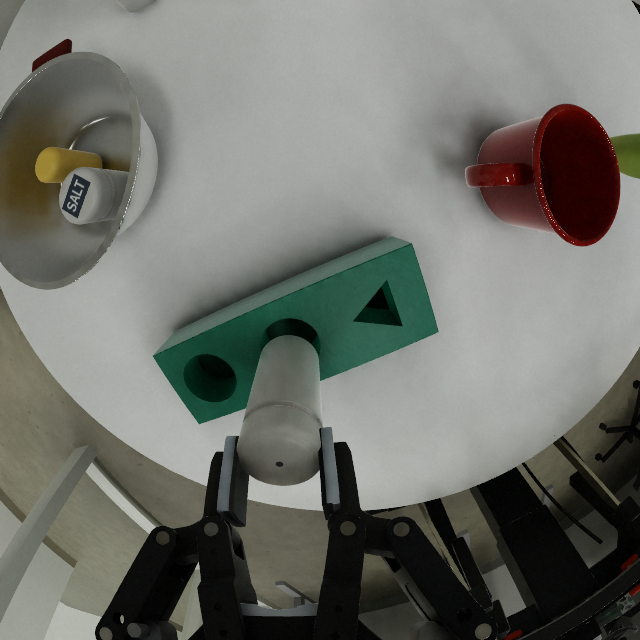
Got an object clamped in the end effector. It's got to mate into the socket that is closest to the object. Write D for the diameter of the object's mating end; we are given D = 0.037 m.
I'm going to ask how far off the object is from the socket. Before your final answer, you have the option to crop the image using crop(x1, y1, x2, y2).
crop(160, 260, 410, 510)
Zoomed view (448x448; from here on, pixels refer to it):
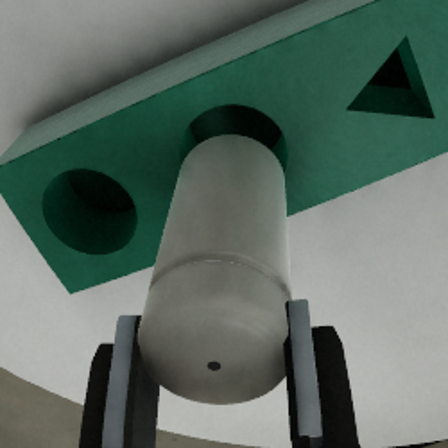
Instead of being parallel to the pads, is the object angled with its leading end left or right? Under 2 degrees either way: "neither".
neither
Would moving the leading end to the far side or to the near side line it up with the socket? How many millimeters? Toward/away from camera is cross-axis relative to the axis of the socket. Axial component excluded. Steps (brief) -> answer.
Leading end at x=232, y=179, socket at x=233, y=155
Gap along the axis ≈ 6.2 mm
Pushed straight in, it lands at x=232, y=171
Its miss has a component of 15.5 px to the far side
Scale that way ≈ 2.48 px/mm
Offset = 15.5 / 2.48 = 6.2 mm
Answer: Near side, 6.2 mm
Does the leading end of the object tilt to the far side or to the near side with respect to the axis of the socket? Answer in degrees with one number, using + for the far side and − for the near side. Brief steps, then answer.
If it were straight, the object would be seen about 28° from end-on
It's seen about 30° from end-on
Its tail end leans 30 - 28 = 2° to the far side, so its leading end points to the near side
Answer: -2
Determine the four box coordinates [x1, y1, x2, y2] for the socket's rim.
[179, 104, 287, 203]
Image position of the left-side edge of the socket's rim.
x=179, y=151
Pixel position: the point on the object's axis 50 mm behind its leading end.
x=223, y=267
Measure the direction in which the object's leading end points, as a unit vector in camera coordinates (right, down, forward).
[-0.03, -0.38, 0.92]
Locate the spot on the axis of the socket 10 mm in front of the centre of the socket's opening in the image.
x=232, y=168
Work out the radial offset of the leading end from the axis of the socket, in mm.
6.2 mm
